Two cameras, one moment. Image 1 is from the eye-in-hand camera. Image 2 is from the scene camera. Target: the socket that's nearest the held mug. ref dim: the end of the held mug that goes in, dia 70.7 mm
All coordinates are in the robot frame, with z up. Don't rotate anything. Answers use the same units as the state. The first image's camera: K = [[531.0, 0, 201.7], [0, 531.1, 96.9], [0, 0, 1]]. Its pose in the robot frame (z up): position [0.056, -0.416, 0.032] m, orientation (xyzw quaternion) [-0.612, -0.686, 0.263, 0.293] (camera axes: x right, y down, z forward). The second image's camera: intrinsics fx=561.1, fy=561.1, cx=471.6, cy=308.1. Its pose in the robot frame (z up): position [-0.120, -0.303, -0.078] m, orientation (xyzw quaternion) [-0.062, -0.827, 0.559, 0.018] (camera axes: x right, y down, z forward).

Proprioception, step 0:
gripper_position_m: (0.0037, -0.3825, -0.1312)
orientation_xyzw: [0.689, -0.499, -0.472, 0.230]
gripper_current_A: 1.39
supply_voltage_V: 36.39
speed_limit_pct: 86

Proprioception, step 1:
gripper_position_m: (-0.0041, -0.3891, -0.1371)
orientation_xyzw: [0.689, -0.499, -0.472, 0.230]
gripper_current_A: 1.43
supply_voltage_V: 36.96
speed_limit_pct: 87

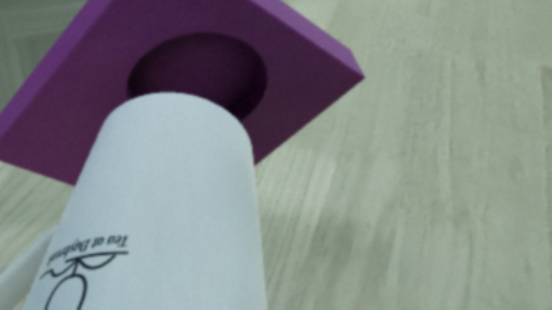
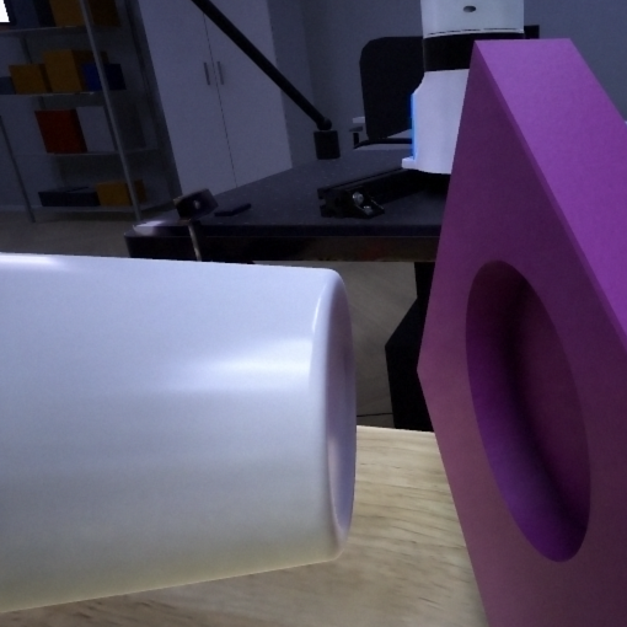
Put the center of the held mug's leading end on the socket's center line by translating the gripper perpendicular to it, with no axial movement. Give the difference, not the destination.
(-0.0032, 0.0143, -0.0005)
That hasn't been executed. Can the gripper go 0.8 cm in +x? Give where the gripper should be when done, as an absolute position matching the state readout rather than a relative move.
(0.0039, -0.3891, -0.1371)
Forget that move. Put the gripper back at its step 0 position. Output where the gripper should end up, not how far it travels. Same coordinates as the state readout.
(0.0037, -0.3825, -0.1312)
